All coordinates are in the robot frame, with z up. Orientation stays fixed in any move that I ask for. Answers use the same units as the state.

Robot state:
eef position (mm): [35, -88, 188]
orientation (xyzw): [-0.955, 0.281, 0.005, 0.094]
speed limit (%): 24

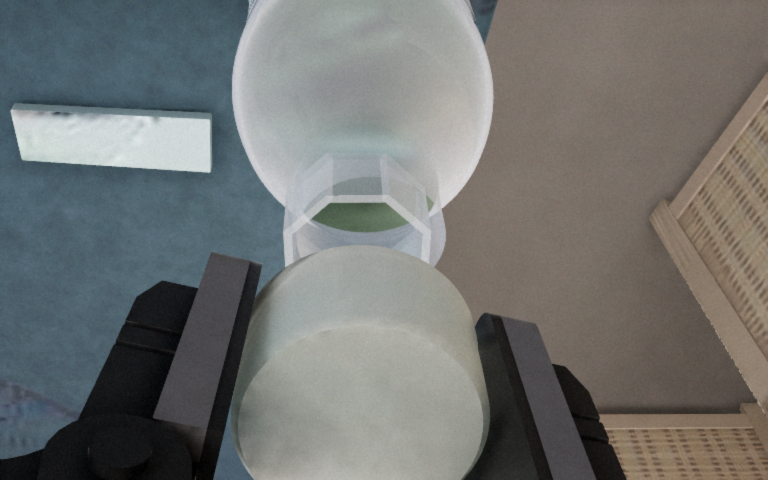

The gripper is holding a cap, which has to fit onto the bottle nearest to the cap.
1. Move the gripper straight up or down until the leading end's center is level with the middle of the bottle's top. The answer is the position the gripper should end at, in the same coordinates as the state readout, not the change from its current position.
[35, -88, 158]

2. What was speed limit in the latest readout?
24%
